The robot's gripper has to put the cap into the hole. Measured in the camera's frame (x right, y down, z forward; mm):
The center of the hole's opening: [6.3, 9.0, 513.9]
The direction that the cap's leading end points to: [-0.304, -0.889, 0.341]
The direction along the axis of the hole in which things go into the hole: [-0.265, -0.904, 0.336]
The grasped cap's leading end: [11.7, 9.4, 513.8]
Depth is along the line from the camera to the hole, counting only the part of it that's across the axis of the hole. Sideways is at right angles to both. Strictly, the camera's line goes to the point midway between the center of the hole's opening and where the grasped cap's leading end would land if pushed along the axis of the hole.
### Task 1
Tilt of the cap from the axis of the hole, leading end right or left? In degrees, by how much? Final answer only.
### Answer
left, 2 degrees

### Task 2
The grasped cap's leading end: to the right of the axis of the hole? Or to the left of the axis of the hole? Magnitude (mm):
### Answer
right, 5.1 mm

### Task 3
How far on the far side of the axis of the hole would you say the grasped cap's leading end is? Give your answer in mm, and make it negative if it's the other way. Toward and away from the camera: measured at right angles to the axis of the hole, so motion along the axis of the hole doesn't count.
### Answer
0.6

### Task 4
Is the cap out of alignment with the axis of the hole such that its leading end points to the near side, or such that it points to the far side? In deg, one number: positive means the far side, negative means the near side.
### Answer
0
